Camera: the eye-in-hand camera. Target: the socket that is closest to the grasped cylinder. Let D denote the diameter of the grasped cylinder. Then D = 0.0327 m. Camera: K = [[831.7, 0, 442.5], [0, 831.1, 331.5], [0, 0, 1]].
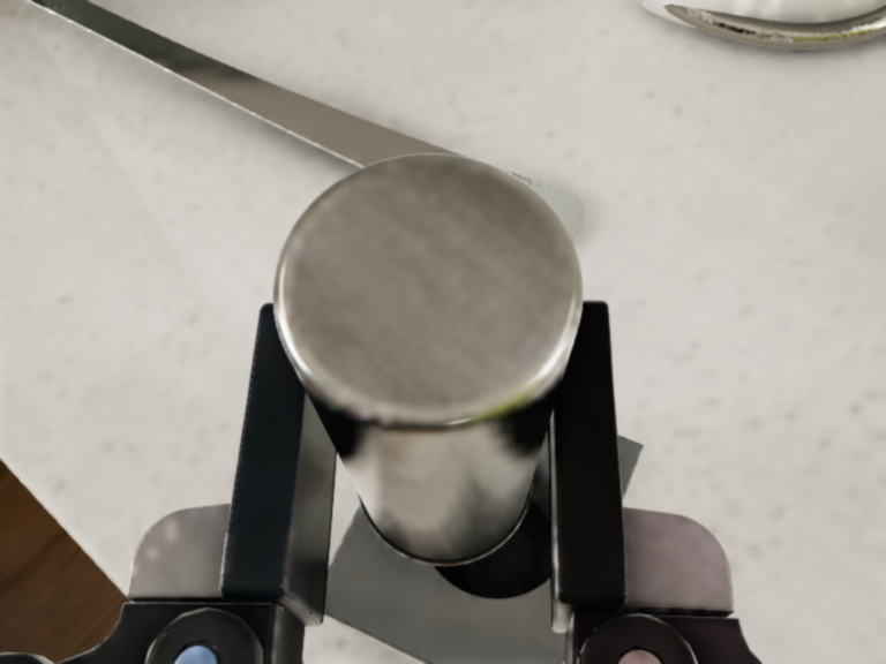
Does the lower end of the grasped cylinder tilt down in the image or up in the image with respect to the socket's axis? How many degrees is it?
0°
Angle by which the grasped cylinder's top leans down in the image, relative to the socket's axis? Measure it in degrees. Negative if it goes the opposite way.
0
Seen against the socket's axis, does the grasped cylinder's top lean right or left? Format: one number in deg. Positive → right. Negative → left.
1
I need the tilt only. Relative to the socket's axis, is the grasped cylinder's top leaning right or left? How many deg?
1° right
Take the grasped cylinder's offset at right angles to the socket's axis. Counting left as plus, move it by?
-10.1 mm
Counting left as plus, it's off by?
10.1 mm
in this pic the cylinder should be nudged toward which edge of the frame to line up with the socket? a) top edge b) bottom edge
b
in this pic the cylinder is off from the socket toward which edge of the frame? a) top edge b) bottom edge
a
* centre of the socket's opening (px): (495, 518)
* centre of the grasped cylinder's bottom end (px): (444, 477)
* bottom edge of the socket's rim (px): (497, 598)
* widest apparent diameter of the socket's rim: 157 px
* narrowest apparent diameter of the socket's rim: 153 px
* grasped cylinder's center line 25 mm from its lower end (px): (441, 439)
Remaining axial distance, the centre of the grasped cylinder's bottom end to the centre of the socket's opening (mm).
Can't tell exactly when looking along the axis: roughly 11 to 30 mm. A side view would settle it.
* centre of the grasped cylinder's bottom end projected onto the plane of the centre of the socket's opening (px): (449, 508)
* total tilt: 1°
